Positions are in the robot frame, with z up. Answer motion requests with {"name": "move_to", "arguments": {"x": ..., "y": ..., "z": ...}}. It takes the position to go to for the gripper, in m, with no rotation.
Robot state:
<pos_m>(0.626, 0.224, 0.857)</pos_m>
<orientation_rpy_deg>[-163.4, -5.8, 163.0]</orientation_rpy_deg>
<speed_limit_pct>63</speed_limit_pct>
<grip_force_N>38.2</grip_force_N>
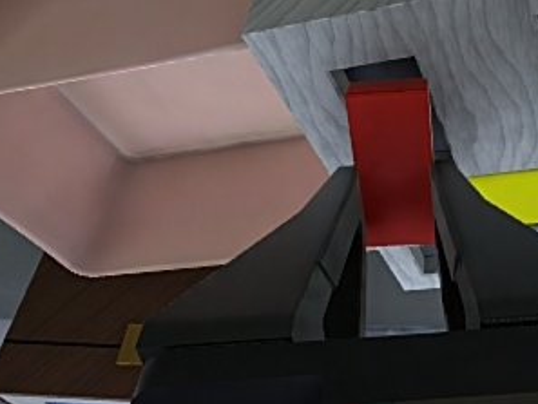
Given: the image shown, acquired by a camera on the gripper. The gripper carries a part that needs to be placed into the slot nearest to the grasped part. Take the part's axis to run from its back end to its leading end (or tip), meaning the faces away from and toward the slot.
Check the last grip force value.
38.2 N
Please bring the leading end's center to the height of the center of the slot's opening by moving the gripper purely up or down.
{"name": "move_to", "arguments": {"x": 0.626, "y": 0.224, "z": 0.846}}
